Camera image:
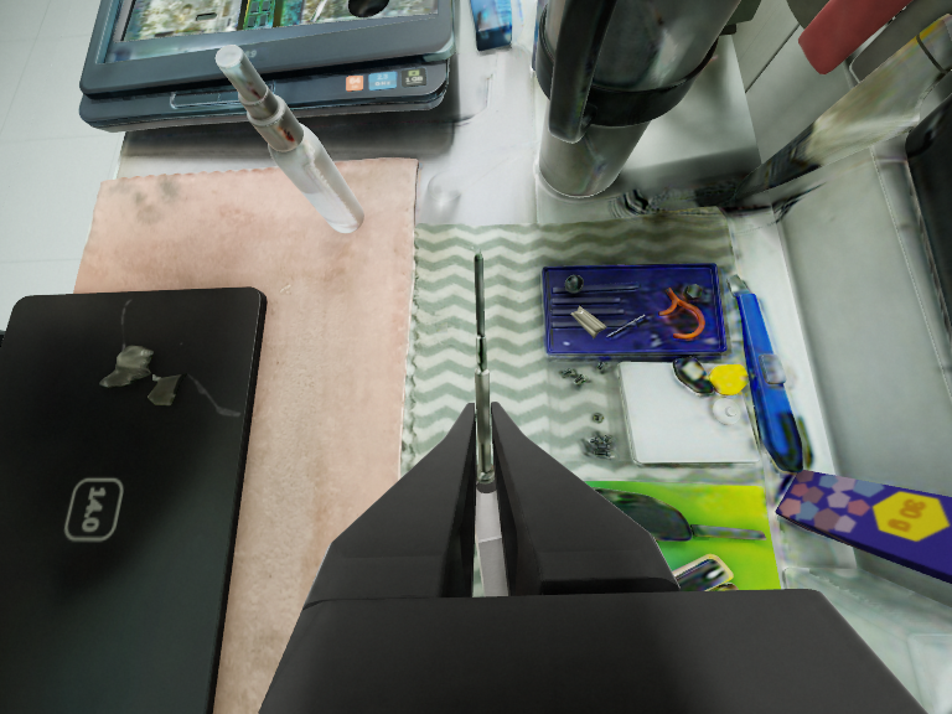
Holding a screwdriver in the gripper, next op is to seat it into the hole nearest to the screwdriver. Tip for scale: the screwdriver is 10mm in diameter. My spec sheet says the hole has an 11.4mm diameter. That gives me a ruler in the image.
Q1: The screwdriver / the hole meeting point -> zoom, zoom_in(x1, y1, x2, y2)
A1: zoom_in(400, 380, 540, 520)
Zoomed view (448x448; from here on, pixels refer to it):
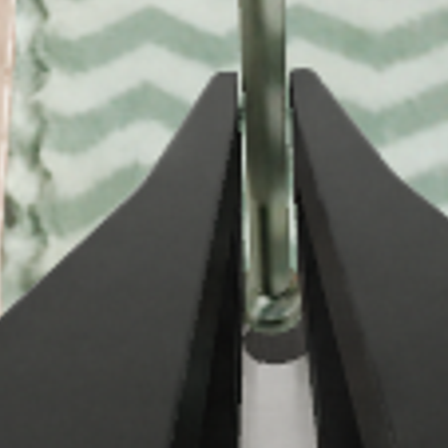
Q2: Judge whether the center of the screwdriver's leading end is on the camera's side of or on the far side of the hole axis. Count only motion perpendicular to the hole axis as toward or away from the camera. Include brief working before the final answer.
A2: Leading end at (271, 307), hole at (279, 339)
Gap along the axis ≈ 8.4 mm
Pushed straight in, it lands at (277, 357)
Its miss has a component of 17.8 px towards the camera
Scale that way ≈ 4.29 px/mm
Offset = 17.8 / 4.29 = 4.1 mm
So: Camera's side
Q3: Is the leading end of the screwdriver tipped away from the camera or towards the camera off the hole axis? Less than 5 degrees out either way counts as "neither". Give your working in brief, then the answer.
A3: If it were straight, the screwdriver would be seen about 56° from end-on
It's seen about 38° from end-on
Its back end leans 56 - 38 = 18° towards the camera, so its leading end points away from the camera
So: Away
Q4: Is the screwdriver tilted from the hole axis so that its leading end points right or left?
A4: Left
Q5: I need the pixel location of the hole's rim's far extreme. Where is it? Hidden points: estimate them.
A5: (276, 316)
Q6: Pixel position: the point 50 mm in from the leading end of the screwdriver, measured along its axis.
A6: (263, 34)
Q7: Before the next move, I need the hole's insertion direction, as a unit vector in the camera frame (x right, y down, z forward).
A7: [0.12, 0.97, 0.19]
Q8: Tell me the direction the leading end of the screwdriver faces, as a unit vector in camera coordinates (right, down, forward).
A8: [0.04, 0.87, 0.49]
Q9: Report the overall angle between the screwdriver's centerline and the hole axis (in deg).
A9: 19 degrees
